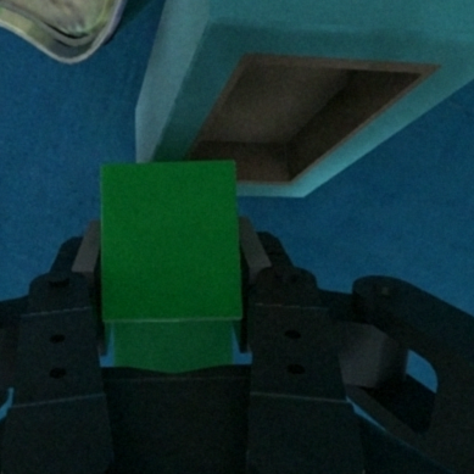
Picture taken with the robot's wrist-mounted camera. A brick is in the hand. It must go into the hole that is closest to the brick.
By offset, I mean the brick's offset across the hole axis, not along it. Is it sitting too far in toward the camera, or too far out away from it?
Too far out away from it
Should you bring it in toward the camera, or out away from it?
In toward the camera
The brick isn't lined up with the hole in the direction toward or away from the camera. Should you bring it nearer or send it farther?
Nearer
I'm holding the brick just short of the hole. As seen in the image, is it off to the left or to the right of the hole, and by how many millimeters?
To the left, 28.1 mm
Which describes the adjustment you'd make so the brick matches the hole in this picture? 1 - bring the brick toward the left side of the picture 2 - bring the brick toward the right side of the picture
2
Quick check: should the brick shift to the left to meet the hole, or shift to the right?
It should shift to the right.
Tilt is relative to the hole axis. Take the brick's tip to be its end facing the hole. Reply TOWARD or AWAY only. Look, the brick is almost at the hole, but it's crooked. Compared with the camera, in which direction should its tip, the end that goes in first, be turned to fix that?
AWAY
